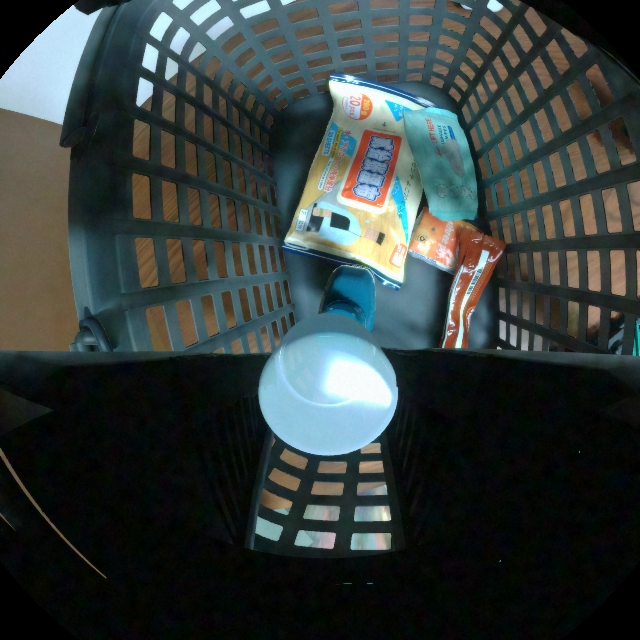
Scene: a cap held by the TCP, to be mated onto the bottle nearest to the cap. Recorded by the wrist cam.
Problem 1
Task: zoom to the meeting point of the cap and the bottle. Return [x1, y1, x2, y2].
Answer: [250, 270, 420, 440]
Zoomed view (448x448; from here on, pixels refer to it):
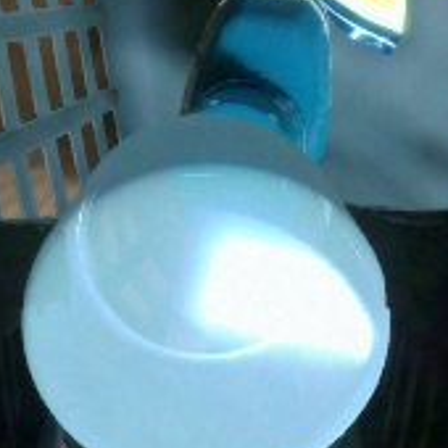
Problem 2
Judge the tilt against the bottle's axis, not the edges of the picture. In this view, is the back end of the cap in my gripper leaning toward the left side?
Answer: No
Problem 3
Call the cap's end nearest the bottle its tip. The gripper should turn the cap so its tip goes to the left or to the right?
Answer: So the tip goes to the right.
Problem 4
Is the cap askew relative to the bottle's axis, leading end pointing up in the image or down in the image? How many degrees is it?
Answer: Down, 1°
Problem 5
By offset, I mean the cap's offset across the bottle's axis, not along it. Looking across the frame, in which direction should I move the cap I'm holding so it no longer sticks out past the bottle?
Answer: To the left.
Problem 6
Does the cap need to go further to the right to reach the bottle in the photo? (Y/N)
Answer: N
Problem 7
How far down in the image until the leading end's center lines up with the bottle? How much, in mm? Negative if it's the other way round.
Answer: 5
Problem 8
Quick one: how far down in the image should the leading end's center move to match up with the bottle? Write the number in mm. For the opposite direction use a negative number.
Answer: 5
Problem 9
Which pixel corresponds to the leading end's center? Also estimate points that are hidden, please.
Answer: (206, 245)
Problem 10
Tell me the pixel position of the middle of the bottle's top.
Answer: (229, 165)
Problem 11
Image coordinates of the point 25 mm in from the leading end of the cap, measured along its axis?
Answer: (205, 339)
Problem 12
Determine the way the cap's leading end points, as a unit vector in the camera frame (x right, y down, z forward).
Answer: [0.03, -0.19, 0.98]
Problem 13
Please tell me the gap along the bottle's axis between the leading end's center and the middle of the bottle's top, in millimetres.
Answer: 62 mm
